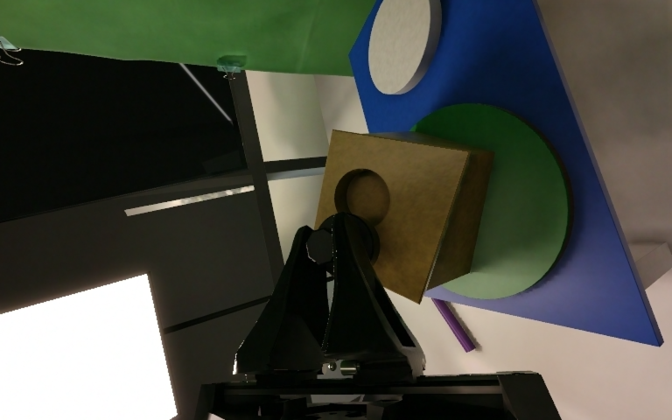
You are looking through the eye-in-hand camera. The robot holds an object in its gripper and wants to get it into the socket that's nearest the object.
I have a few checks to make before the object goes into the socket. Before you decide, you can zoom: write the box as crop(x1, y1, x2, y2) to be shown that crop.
crop(230, 110, 470, 350)
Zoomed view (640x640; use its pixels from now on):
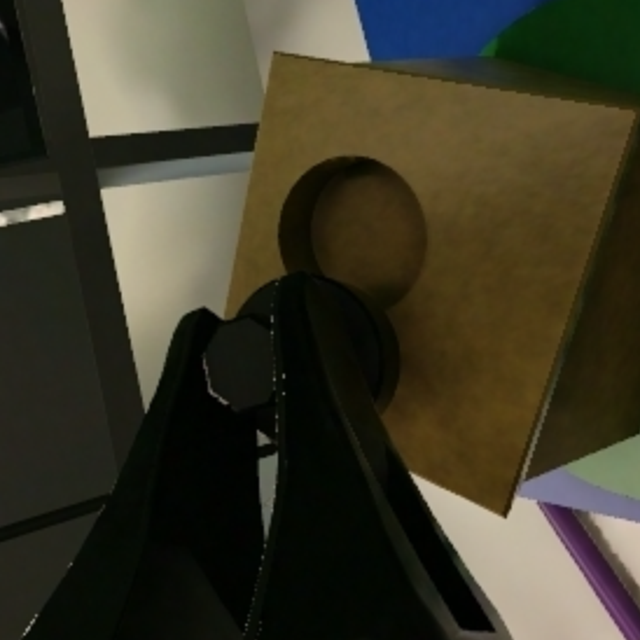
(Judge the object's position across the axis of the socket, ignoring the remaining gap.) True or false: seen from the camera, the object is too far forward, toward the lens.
False
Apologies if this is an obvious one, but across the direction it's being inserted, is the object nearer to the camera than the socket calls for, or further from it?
further
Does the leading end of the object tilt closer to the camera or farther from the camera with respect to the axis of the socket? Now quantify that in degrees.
farther, 9°
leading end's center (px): (322, 359)
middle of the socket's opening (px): (347, 237)
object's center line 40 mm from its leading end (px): (249, 363)
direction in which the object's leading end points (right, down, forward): [0.43, 0.11, 0.90]
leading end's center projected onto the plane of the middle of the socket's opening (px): (333, 353)
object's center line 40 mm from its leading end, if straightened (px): (233, 404)
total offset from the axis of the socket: 31.8 mm
